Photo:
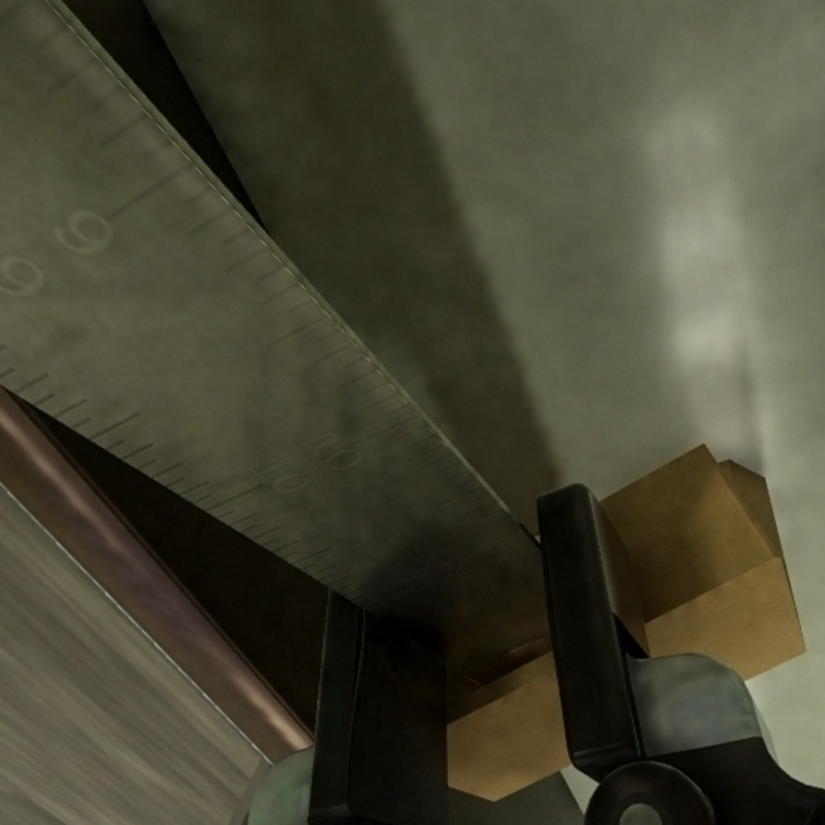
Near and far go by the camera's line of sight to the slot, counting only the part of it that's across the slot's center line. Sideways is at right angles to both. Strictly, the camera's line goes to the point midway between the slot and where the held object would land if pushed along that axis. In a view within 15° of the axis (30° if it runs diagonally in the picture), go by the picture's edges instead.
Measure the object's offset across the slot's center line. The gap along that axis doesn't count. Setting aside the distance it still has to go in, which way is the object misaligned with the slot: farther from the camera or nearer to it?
Farther

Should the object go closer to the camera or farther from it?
Closer

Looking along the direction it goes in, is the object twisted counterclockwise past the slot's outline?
No.

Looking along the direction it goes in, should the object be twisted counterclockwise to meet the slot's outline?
Yes.
